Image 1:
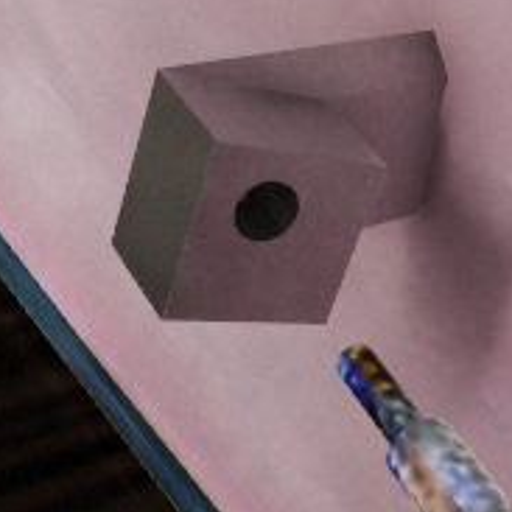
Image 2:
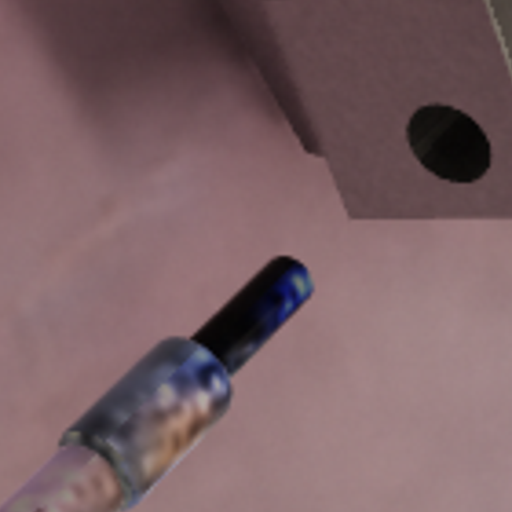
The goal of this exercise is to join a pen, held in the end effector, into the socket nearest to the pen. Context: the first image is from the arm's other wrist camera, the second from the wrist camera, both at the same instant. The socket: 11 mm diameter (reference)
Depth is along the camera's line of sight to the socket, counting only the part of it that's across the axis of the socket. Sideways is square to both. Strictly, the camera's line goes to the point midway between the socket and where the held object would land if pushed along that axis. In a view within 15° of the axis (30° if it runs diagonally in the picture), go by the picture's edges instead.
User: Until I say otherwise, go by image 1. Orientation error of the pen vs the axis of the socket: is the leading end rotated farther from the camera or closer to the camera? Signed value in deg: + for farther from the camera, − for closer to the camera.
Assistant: -1
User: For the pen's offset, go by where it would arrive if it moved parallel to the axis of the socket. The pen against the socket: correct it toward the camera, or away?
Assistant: toward the camera
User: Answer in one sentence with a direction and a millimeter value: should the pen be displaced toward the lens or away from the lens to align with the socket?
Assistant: It should be displaced 2 mm toward the lens.
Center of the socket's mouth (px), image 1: (266, 211)
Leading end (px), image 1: (352, 357)
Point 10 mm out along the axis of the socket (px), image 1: (294, 245)
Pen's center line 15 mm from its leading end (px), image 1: (401, 423)
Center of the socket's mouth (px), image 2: (448, 143)
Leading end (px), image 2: (294, 274)
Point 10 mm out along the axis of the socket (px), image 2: (407, 188)
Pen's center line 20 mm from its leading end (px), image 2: (191, 377)
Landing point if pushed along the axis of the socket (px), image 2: (445, 115)
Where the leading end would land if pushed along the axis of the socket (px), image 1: (253, 232)
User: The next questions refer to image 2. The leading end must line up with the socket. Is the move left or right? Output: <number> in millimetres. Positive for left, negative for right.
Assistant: -3
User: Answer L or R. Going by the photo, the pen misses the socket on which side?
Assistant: L
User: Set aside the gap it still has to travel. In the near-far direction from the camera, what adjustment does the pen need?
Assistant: Move it farther from the camera.
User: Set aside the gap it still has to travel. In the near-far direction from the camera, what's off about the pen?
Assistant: It's too near the camera.
